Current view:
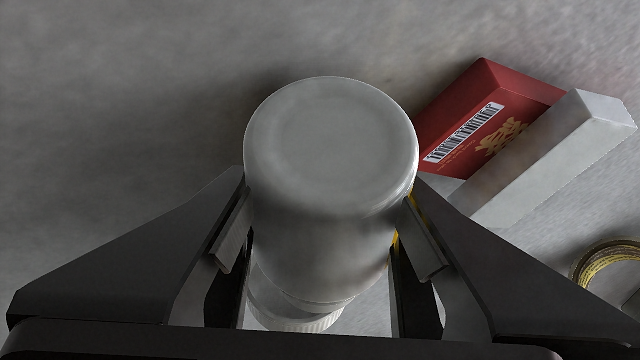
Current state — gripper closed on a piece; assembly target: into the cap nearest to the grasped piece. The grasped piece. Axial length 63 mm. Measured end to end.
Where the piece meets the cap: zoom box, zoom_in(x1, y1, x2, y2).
zoom_in(180, 60, 480, 360)
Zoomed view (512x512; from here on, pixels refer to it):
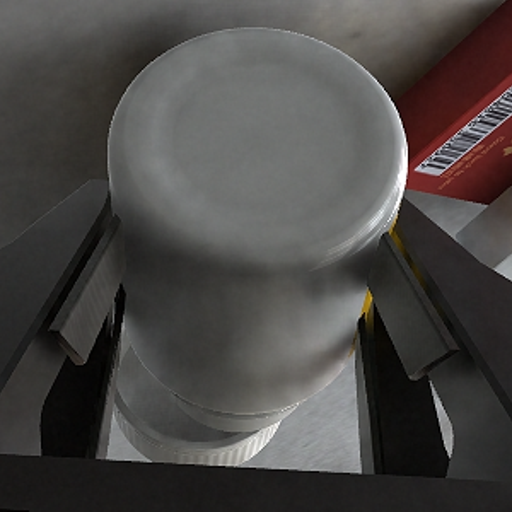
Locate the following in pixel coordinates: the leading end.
[237, 360]
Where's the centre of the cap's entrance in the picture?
[200, 358]
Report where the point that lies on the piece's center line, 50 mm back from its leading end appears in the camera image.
[254, 193]
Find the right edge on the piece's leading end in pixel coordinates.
[313, 366]
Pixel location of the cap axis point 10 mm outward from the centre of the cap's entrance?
[201, 332]
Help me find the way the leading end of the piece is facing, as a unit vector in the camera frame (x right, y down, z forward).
[-0.04, 0.54, 0.84]
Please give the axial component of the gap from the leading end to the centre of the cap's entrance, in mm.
6 mm
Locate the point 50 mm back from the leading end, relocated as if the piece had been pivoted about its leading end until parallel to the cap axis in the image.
[255, 198]
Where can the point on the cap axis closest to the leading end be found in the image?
[200, 342]
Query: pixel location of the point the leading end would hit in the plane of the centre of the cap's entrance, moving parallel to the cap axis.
[235, 376]
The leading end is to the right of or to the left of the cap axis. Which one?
right
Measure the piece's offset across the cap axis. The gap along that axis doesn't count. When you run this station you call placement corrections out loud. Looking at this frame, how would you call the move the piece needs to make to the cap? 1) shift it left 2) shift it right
1
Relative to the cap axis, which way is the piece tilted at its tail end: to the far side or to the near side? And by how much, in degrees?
far side, 1 deg
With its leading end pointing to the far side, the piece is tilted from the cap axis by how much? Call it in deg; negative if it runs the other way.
-1
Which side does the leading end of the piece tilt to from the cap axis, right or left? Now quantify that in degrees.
0 deg
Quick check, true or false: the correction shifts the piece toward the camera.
False
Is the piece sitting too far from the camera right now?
No
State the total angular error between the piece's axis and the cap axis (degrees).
1 deg
